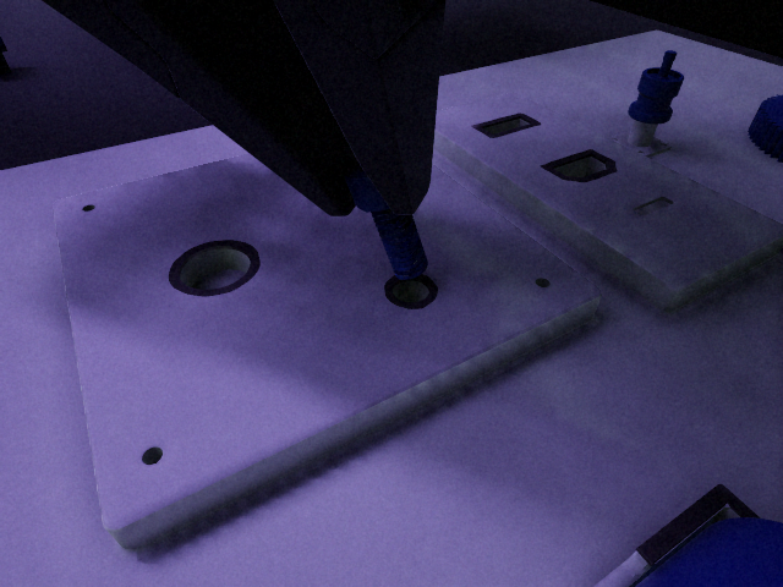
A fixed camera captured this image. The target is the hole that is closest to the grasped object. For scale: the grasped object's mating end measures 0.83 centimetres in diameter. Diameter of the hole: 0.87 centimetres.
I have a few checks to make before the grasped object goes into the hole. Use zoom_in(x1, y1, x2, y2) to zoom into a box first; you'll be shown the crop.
zoom_in(310, 170, 480, 340)
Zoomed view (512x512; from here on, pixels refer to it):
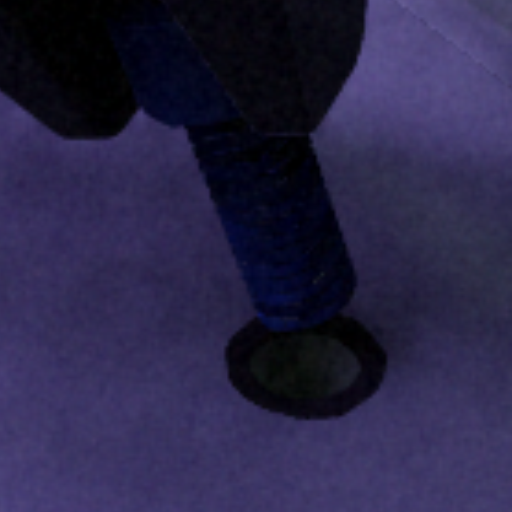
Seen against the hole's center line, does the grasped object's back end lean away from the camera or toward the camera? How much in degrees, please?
1 deg away
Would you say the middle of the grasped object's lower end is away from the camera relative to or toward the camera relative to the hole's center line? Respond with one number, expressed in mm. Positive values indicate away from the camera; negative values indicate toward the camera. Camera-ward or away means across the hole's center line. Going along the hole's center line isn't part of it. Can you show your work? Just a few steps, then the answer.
Lower end at [306, 295], hole at [305, 360]
Gap along the axis ≈ 4.3 mm
Pushed straight in, it lands at [304, 337]
Its miss has a component of 22.8 px away from the camera
Scale that way ≈ 8.38 px/mm
Offset = 22.8 / 8.38 = 2.7 mm
So: 2.7
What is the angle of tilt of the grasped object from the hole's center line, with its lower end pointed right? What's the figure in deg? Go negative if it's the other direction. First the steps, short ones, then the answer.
Lower end at [306, 295]
10 mm back along its center line: [269, 192]
If it were straight, that would be at [310, 190]
The difference has a component of 41.1 px left
At about 13.59 px/mm, that's 41.1 / 13.59 = 3.0 mm
Its back end leans asin(3.0 / 10) = 17° that way, so its lower end points right
So: 17
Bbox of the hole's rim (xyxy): [248, 324, 360, 399]
